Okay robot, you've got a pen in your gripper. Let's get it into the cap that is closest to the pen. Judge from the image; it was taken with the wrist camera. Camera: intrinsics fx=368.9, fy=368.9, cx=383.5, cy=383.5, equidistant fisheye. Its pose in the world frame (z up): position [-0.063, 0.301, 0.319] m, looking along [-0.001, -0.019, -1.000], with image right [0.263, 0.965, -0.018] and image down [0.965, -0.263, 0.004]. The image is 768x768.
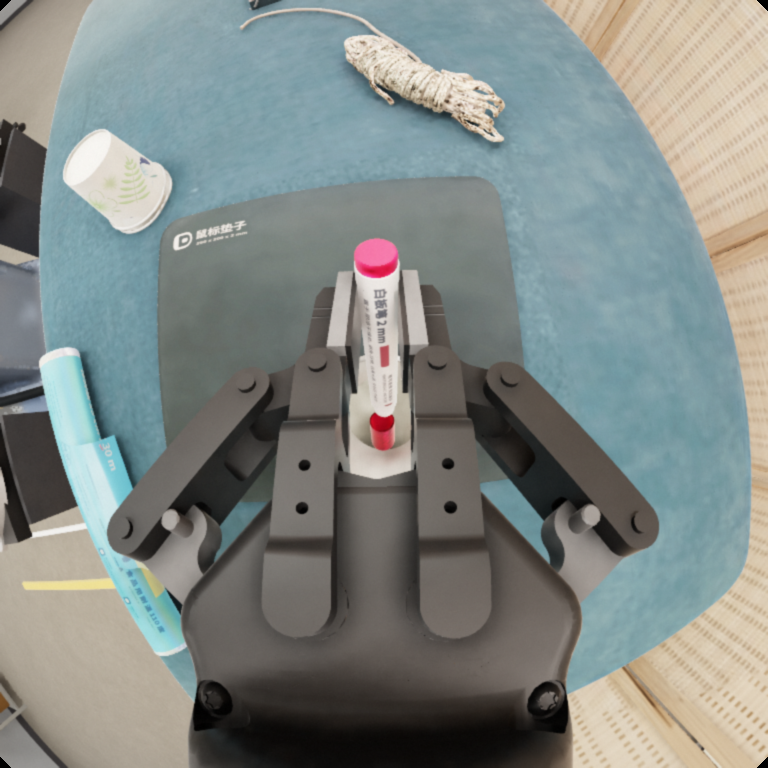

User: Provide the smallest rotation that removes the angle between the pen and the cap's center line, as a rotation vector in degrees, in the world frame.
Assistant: [-2, -7, 0]

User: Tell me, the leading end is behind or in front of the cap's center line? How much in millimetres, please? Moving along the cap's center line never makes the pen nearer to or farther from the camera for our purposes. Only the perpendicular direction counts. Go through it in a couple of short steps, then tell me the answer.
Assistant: Leading end at (384, 415), cap at (382, 420)
Gap along the axis ≈ 4.1 mm
Pushed straight in, it lands at (384, 418)
Its miss has a component of 2.3 px away from the viewer
Scale that way ≈ 1.42 px/mm
Offset = 2.3 / 1.42 = 1.6 mm
So: behind, 1.6 mm

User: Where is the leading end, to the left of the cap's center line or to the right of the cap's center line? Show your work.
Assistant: Leading end at (384, 415), cap at (382, 420)
Gap along the axis ≈ 4.1 mm
Pushed straight in, it lands at (384, 418)
Its miss has a component of 3.0 px to the right
Scale that way ≈ 1.59 px/mm
Offset = 3.0 / 1.59 = 1.9 mm
So: right

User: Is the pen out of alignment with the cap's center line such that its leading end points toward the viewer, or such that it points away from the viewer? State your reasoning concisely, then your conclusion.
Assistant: If it were straight, the pen would be seen about 28° from end-on
It's seen about 21° from end-on
Its rear end leans 28 - 21 = 7° toward the viewer, so its leading end points away from the viewer
So: away

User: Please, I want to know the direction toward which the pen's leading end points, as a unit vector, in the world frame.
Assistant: [0.42, -0.11, -0.90]

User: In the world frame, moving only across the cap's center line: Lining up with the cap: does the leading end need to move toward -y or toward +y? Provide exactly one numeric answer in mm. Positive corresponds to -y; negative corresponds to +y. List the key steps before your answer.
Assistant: Move to the right ≈ -1.9 mm, along [0.21, 0.98, -0.02]
Move away from the viewer ≈ -1.6 mm, along [-0.82, 0.17, -0.54]
y: -1.9 × 0.98 + -1.6 × 0.17 = -2.1 mm
So: 2.1
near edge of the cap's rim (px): (382, 430)
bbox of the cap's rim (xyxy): [371, 411, 392, 430]
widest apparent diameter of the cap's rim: 22 px
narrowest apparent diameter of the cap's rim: 19 px
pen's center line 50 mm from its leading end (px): (382, 379)
